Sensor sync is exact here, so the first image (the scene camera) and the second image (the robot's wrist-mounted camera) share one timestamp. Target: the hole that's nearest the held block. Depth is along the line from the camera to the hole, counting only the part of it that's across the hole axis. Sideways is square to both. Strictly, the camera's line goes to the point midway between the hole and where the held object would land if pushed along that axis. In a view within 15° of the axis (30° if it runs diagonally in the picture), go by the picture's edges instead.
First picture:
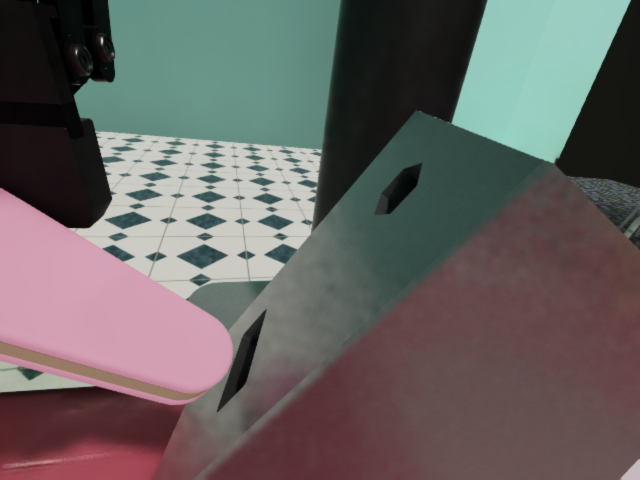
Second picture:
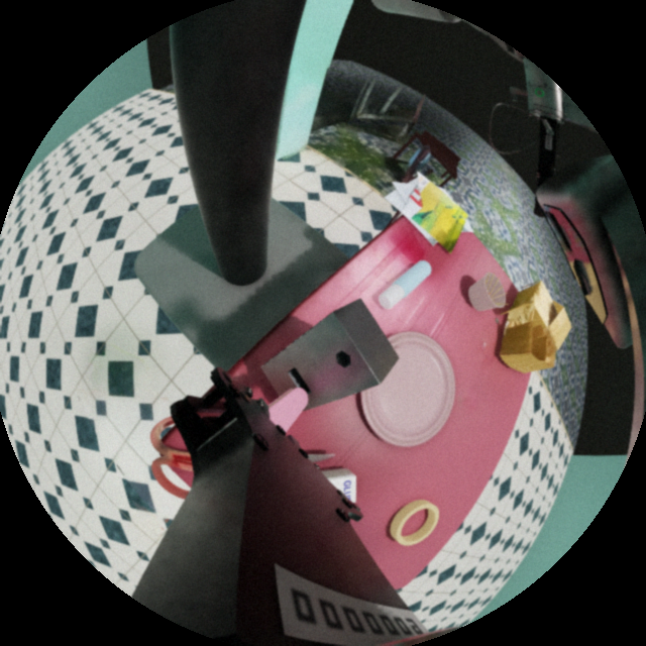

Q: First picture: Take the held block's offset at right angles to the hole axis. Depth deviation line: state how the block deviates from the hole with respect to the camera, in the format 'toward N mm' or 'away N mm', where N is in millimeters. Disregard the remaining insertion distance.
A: toward 6.6 mm
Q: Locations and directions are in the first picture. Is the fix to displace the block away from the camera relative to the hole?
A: Yes
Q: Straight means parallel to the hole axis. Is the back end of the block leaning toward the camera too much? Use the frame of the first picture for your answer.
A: Yes
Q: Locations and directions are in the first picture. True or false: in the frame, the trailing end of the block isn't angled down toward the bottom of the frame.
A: False
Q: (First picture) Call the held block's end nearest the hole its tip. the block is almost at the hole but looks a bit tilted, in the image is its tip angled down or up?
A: its tip is angled up.
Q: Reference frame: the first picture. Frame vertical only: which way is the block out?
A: Toward the bottom
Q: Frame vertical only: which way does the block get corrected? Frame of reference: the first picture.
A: Toward the top
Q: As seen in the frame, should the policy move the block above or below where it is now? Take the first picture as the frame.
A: Above
